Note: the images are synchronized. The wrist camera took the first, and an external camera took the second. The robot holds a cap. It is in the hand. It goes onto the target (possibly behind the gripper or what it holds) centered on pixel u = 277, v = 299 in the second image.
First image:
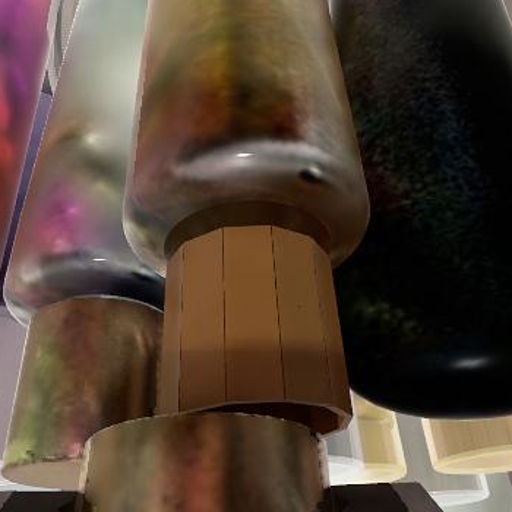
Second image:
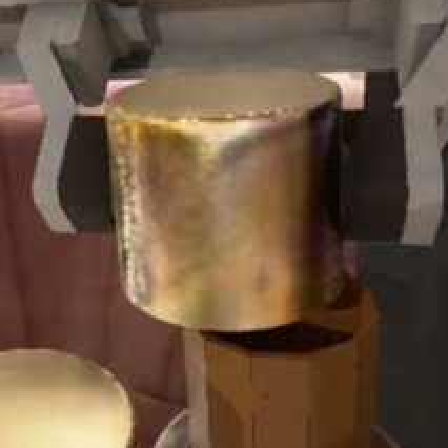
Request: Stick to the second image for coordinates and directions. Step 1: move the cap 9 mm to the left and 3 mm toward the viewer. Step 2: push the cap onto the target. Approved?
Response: Not yet. That move goes the wrong way. Tilt the cap's tail end 3 deg toward the viewer, pivoting on its leading end. Move the cap 9 mm to the right and 3 mm toward the viewer. Then guide it straight on.
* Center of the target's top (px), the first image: (256, 428)
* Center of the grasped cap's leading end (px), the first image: (207, 449)
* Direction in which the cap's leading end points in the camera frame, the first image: [-0.03, -0.81, 0.58]
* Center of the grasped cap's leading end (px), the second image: (228, 273)
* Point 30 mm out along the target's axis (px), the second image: (277, 143)
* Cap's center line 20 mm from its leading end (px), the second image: (224, 171)
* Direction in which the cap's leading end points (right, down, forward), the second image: [0.10, 0.94, 0.32]
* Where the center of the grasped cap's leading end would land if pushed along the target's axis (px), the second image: (229, 290)
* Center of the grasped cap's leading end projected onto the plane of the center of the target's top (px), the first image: (207, 427)

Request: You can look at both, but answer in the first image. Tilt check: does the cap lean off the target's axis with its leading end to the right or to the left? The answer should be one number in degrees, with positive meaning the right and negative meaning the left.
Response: +1

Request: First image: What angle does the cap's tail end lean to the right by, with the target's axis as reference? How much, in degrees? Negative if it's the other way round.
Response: -1
